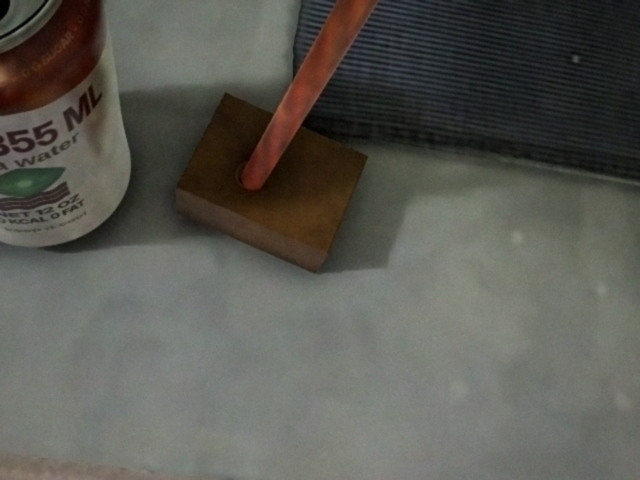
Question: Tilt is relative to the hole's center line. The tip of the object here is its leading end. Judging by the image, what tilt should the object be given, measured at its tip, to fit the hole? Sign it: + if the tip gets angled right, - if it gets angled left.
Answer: 9°
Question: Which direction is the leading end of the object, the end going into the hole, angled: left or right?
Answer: left
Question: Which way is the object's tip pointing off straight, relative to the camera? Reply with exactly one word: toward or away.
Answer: toward
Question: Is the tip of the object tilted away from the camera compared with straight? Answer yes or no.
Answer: no
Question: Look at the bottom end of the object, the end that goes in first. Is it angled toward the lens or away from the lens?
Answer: toward
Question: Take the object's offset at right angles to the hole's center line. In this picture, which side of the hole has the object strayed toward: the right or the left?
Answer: It has strayed toward the right.
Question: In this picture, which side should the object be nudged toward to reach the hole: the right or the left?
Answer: It should be nudged toward the left.
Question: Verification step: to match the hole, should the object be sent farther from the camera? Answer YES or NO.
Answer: YES
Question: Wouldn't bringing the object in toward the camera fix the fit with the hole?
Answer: No
